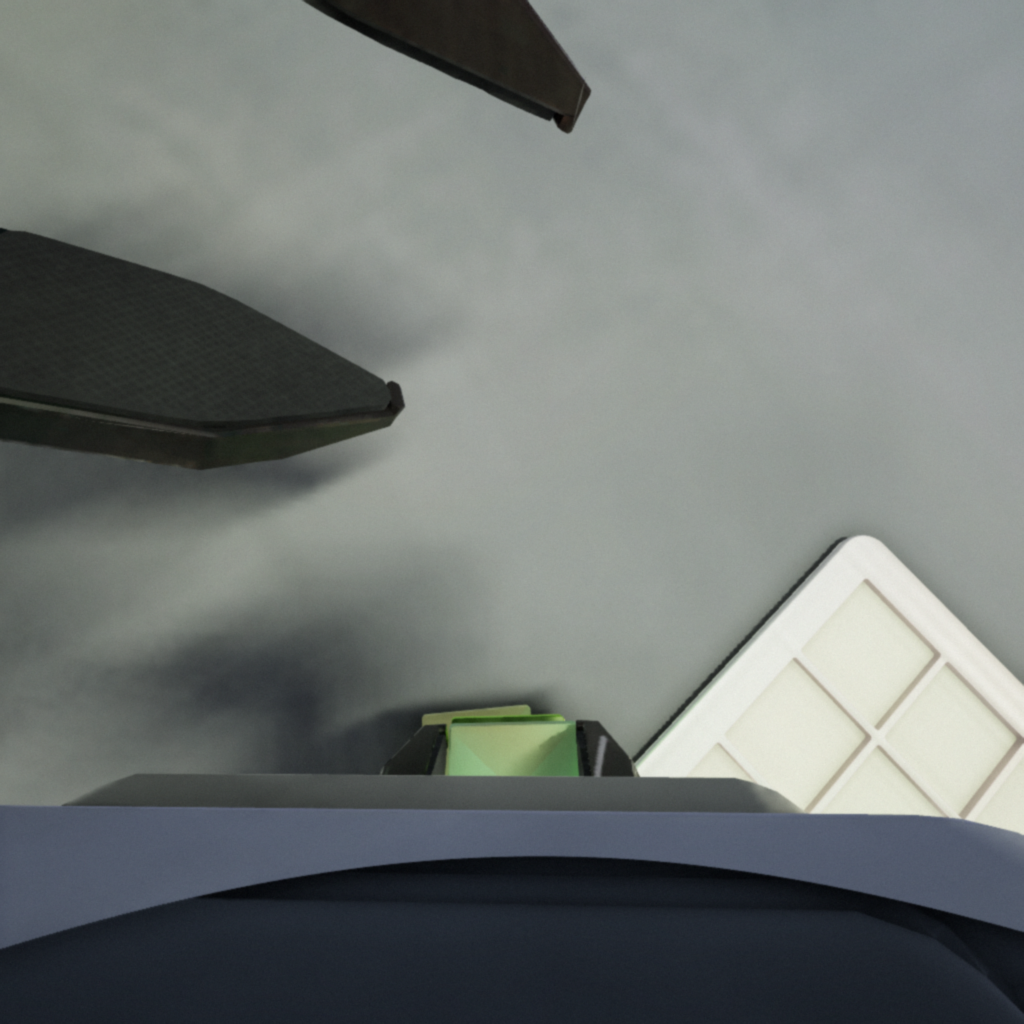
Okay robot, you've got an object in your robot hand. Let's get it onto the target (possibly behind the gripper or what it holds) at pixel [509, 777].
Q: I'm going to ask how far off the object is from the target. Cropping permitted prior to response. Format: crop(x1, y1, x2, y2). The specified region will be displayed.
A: crop(360, 620, 660, 920)
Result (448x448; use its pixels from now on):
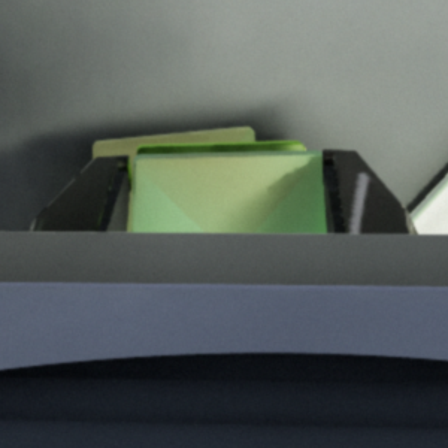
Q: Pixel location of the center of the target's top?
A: (222, 234)
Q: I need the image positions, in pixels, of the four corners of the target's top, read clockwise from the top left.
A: (136, 146), (305, 141), (310, 324), (134, 332)
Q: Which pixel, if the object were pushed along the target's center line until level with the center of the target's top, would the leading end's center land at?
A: (217, 225)
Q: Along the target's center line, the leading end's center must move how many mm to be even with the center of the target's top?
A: Can't tell exactly from nearly end-on: roughly 4 to 21 mm. A look from the side would help.
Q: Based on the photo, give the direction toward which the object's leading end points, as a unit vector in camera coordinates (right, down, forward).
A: [-0.14, 0.09, 0.99]
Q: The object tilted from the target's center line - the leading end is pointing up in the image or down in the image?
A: up
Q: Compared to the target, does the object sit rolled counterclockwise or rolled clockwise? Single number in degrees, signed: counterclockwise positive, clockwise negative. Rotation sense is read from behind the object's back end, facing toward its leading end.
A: -1
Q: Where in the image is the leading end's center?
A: (228, 250)
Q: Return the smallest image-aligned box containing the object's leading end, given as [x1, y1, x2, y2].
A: [129, 149, 322, 356]
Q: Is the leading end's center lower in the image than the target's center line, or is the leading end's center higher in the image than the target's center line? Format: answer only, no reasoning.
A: higher
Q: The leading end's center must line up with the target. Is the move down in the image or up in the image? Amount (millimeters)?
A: 1 mm down
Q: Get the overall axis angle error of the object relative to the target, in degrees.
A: 6
